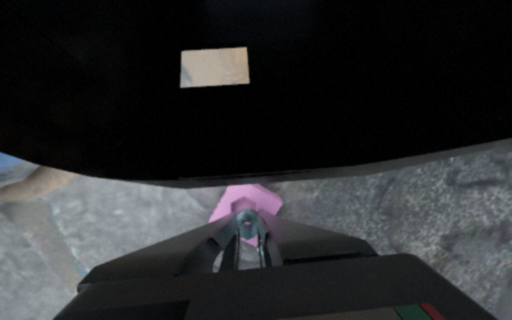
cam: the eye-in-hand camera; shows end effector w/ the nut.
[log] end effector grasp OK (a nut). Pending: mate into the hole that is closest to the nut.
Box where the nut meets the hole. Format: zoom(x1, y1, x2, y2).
zoom(180, 160, 280, 260)
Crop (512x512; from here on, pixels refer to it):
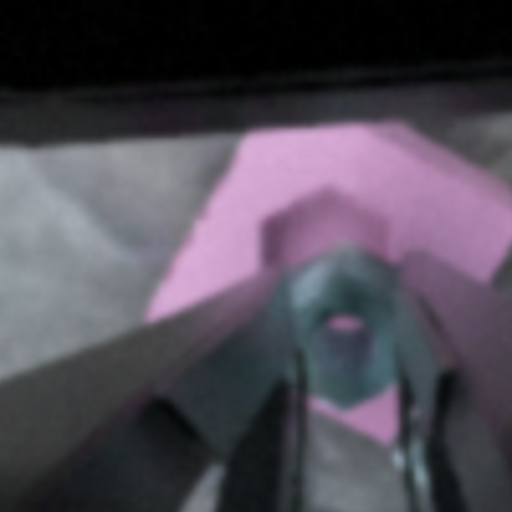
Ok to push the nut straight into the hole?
No. Swing the nut's rear end 3° towards the camera, pivoting on its leading end. Shift the nut 3.3 mm left. Then push it straight in.
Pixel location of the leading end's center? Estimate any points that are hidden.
(346, 301)
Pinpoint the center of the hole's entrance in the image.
(325, 259)
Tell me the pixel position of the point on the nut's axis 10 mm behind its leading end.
(344, 342)
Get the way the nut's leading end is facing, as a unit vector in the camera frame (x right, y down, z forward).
[-0.03, -0.16, 0.99]
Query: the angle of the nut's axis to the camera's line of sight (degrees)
28
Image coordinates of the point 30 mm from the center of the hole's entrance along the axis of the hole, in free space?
(316, 367)
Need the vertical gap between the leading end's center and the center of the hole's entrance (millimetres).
14.6
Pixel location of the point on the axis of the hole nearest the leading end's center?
(321, 305)
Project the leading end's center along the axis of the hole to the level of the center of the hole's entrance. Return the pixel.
(347, 256)
